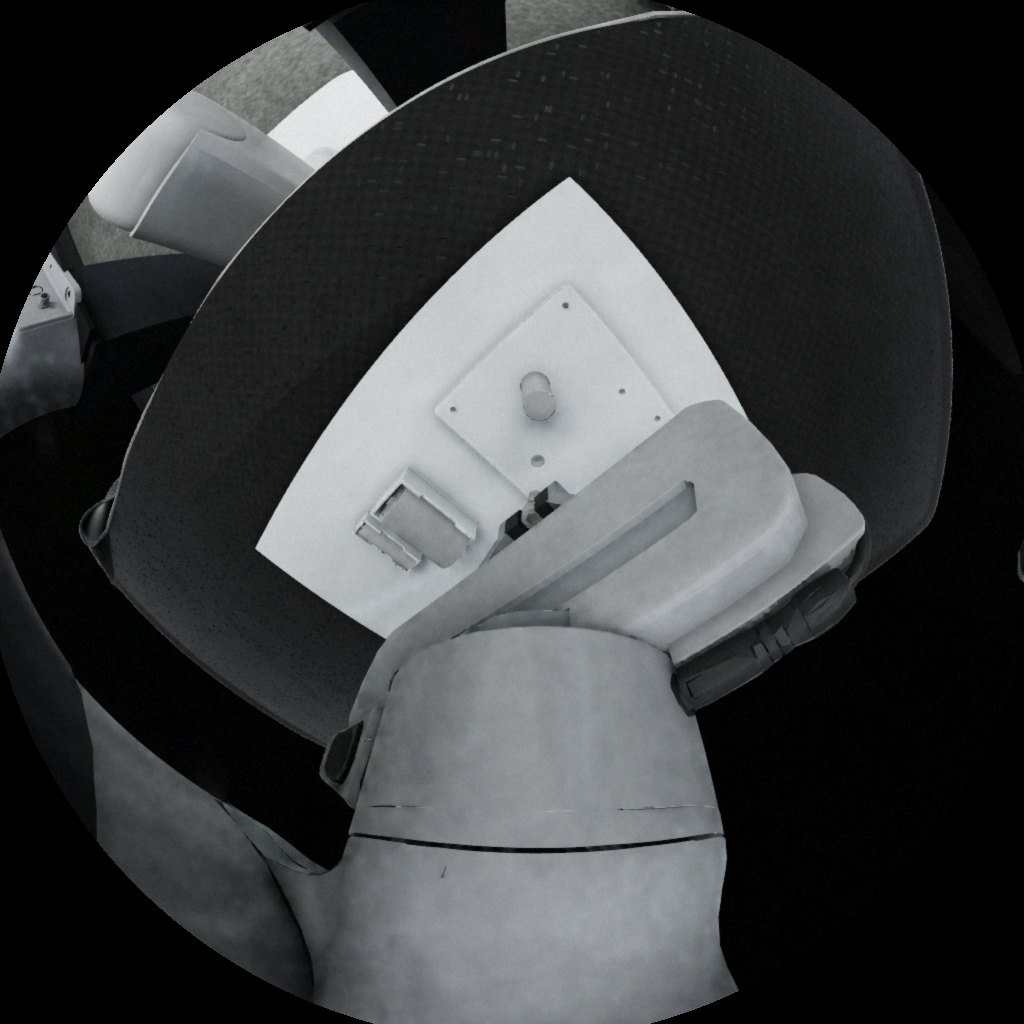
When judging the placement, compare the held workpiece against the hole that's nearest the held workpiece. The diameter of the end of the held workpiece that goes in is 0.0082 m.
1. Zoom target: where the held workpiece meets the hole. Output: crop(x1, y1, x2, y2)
crop(480, 420, 590, 530)
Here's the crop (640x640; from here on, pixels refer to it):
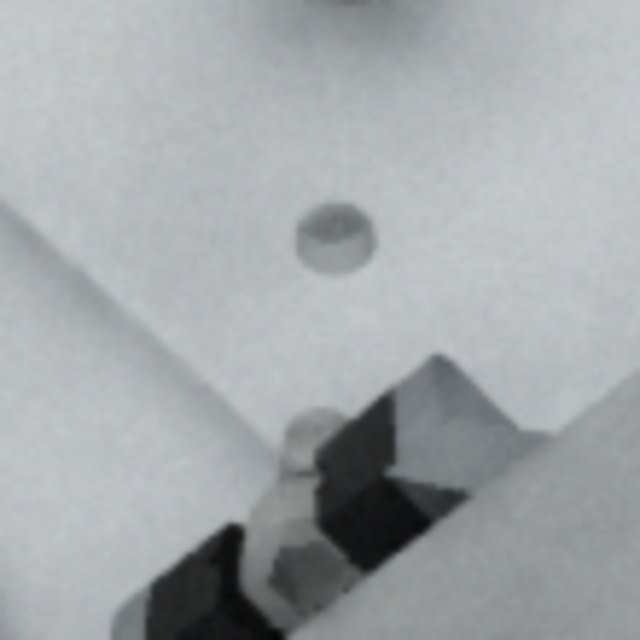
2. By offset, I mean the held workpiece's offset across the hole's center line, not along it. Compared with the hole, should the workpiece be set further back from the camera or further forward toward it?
Further forward
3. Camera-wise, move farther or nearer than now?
Nearer
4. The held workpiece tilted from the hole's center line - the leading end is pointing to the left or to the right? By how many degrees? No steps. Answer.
4° right
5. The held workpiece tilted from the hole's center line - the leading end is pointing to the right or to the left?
right
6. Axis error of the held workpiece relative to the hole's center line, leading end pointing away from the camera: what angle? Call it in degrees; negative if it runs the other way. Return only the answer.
6
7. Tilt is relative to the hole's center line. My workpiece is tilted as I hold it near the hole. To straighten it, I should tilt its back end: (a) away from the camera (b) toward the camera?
a
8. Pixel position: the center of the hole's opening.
x=335, y=241
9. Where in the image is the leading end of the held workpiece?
x=322, y=443
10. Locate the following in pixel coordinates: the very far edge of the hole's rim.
x=339, y=277
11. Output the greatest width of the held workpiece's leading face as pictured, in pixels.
81
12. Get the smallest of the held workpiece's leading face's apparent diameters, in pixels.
73
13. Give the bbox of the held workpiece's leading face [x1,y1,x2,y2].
[282, 406, 363, 480]
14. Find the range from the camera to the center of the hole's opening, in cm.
23.5 cm
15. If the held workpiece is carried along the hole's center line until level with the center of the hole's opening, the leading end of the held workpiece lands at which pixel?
x=310, y=318
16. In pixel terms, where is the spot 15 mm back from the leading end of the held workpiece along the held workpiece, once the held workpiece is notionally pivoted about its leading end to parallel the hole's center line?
x=330, y=524
